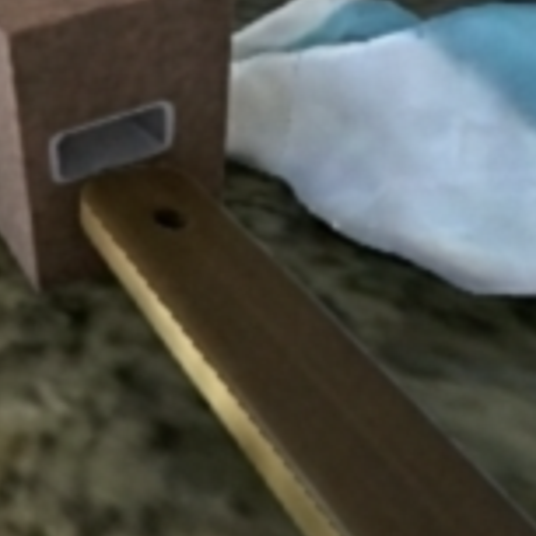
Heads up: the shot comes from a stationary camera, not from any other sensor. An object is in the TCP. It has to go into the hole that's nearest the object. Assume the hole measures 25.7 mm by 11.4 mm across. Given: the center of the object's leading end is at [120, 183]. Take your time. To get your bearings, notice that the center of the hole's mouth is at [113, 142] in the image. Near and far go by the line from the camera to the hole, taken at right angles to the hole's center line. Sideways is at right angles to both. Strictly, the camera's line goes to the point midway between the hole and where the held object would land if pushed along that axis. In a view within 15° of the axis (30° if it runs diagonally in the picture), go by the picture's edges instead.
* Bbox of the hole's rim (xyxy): [55, 102, 166, 182]
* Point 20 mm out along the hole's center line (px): [167, 191]
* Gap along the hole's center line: 1.9 mm
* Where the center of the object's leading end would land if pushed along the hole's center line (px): [115, 179]

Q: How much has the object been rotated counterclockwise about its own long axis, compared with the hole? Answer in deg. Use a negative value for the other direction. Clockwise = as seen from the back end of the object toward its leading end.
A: -8

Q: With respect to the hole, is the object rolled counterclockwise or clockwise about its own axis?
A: Clockwise

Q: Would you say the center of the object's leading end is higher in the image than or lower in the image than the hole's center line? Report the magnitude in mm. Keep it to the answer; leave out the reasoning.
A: 5.3 mm lower

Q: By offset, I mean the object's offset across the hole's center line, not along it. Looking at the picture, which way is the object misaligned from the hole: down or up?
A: Down

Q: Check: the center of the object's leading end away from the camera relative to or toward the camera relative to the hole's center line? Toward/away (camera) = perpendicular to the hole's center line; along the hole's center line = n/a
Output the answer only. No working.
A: Away

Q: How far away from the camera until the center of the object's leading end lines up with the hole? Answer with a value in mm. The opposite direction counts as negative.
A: -8.1

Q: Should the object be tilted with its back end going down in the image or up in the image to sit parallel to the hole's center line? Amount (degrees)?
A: 4 degrees up

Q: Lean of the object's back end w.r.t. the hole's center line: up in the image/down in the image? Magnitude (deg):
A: 4 degrees down

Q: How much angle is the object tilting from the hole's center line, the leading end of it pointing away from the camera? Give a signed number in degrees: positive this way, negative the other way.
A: 0
